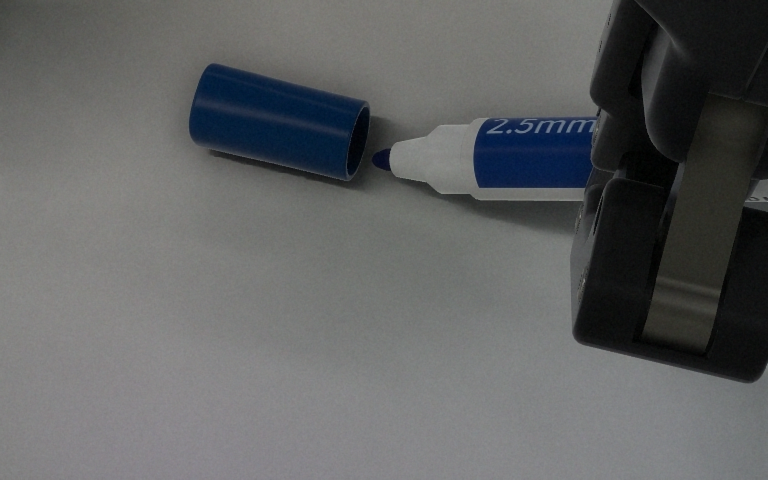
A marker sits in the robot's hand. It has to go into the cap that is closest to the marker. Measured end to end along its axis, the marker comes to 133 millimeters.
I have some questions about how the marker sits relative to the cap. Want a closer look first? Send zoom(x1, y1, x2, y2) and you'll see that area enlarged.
zoom(300, 60, 490, 250)
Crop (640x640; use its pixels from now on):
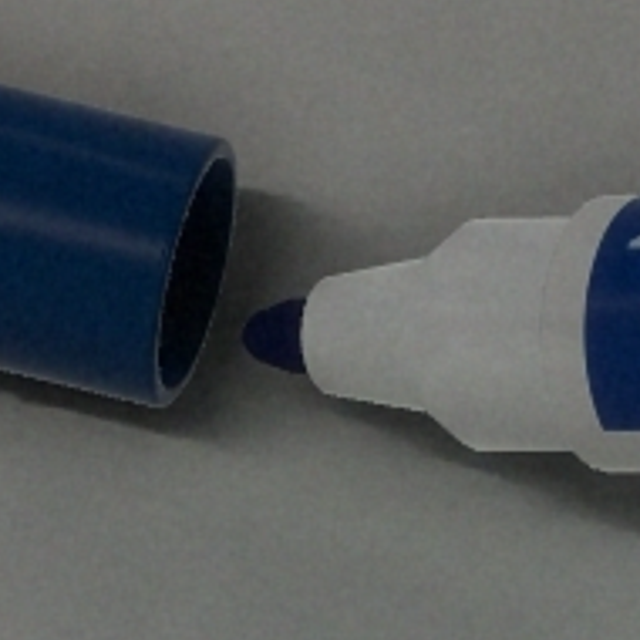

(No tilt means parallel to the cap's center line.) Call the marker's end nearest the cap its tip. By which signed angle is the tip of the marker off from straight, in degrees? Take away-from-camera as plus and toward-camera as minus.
+21°

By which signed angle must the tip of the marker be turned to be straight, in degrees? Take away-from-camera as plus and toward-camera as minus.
-21°

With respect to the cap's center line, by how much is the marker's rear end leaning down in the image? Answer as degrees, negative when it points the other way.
-12
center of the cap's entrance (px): (196, 273)
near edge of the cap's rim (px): (171, 267)
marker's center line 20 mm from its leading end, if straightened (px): (574, 416)
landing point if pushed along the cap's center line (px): (183, 321)
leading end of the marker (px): (243, 335)

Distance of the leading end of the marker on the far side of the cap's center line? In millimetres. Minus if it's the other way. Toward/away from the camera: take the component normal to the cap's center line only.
-0.6

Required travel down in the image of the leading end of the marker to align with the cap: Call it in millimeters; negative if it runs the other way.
-2.9

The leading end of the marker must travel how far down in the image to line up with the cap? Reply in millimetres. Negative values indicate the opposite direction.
-2.9
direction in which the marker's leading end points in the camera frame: [-0.85, -0.01, 0.52]
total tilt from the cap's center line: 24°
